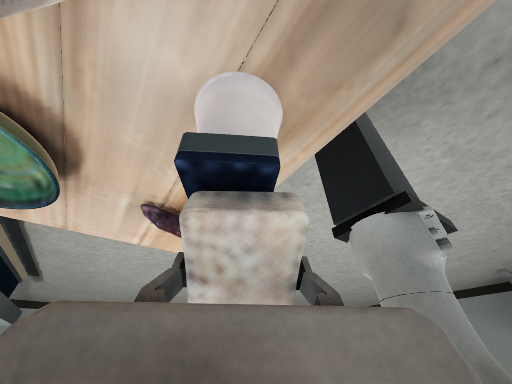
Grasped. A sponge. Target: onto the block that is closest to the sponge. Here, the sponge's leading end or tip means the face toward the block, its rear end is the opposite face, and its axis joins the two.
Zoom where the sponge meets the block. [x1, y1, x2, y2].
[90, 90, 380, 380]
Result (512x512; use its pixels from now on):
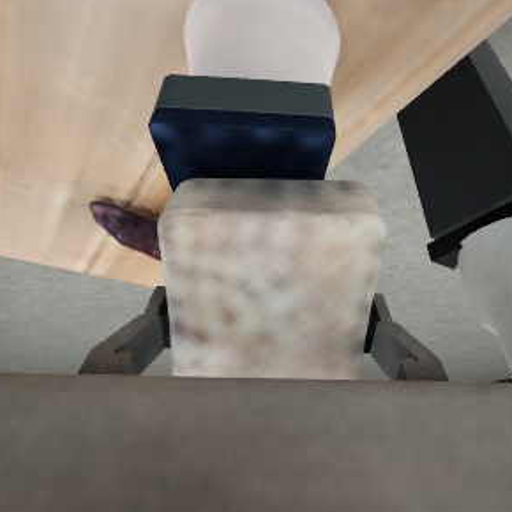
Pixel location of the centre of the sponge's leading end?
(269, 298)
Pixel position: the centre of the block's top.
(249, 227)
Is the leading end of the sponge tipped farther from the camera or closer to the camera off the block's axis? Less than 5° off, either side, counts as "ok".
Farther
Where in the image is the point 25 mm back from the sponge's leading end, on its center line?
(268, 347)
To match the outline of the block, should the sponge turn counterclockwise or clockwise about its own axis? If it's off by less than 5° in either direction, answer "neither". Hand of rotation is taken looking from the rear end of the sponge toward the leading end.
neither
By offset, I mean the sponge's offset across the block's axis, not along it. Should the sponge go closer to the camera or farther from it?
Closer
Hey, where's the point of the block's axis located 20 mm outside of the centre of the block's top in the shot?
(247, 268)
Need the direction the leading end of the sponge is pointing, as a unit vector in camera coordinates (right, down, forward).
[-0.04, -0.43, 0.90]
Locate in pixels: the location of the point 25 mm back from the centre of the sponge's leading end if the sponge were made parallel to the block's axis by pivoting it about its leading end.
(267, 361)
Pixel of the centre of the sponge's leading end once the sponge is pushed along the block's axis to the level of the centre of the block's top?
(271, 238)
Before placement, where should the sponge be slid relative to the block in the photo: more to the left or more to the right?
It should be slid more to the left.
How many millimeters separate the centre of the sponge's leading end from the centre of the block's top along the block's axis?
29.5 mm
